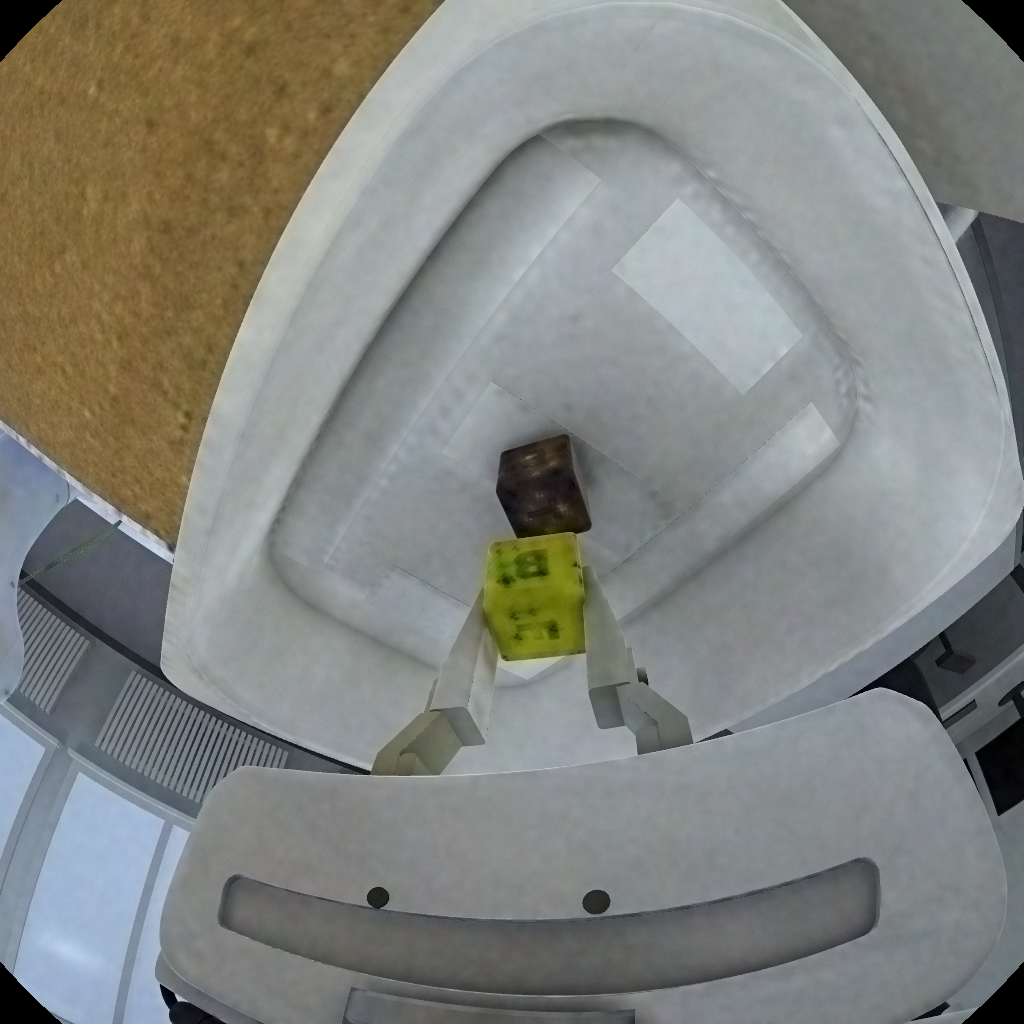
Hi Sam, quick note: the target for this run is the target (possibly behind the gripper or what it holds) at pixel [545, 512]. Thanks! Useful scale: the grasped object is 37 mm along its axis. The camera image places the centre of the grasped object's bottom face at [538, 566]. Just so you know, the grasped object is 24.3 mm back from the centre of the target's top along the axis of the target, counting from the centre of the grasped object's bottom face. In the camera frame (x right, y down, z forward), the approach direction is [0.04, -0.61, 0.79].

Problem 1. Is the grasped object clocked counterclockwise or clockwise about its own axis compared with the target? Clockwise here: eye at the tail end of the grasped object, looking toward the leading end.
clockwise

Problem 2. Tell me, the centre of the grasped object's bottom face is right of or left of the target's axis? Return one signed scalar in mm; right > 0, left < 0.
-3

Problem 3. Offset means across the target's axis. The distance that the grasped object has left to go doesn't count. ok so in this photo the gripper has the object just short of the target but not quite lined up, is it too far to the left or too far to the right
too far to the left

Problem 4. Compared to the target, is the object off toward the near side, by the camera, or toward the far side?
Toward the far side, 10 mm.

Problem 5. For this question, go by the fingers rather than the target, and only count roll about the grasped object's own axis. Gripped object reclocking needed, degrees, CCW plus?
+6°

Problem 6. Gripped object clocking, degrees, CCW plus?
-6°
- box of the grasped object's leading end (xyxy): [488, 528, 583, 599]
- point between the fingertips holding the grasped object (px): [540, 592]
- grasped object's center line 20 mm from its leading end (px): [539, 600]
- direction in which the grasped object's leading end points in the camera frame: [0.03, -0.59, 0.81]
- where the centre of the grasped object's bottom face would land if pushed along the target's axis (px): [538, 530]
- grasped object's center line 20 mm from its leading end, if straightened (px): [538, 601]
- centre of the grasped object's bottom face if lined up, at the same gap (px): [546, 548]
